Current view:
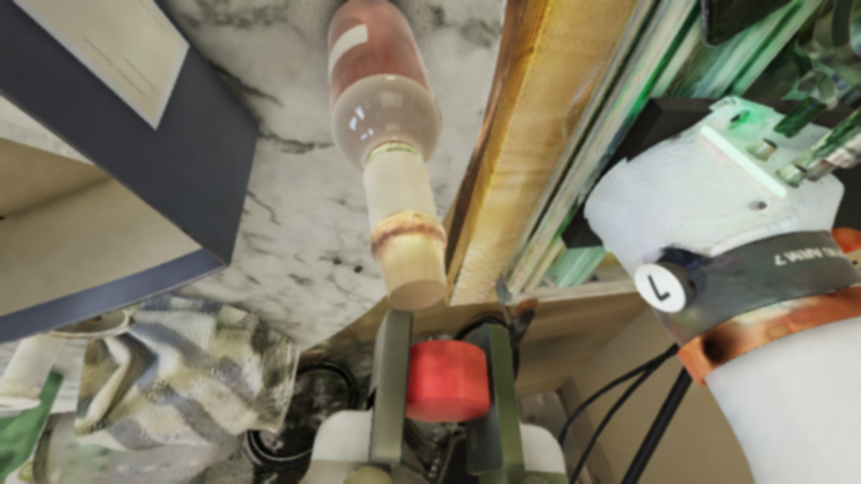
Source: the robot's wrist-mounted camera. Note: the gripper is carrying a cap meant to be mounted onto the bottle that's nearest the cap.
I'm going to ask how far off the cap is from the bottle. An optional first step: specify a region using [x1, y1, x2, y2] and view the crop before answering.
[330, 220, 560, 450]
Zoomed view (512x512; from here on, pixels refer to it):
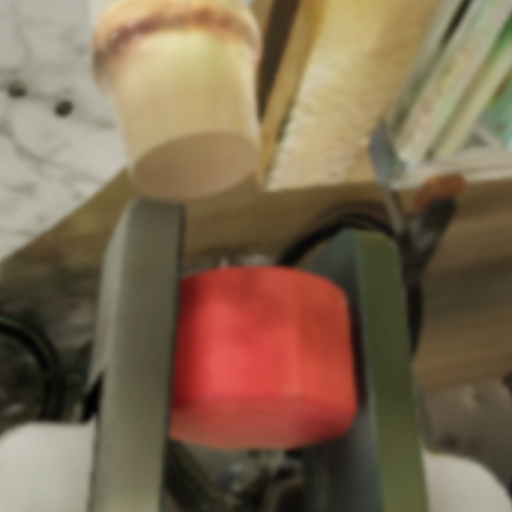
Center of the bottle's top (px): (196,167)
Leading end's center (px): (252,305)
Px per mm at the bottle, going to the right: 7.3
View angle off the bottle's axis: 61.3°
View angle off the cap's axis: 68.9°
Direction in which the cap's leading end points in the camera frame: [0.01, -0.77, 0.63]
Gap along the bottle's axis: 18.0 mm
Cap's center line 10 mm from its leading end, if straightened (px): (269,384)
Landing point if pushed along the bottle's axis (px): (226,183)
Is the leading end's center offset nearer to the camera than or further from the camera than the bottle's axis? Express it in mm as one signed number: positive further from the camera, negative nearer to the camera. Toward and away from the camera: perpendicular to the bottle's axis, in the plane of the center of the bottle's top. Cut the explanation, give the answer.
6.3
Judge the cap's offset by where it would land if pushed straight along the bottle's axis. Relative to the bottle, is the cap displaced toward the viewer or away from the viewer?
Away from the viewer
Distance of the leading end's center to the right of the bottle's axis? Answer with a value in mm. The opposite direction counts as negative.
3.7
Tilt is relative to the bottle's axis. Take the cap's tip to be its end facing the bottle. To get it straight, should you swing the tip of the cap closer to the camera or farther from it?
closer
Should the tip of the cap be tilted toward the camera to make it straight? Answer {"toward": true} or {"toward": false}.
{"toward": true}
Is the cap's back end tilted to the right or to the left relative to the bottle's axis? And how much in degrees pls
11.2° left
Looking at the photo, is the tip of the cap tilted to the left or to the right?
To the right.
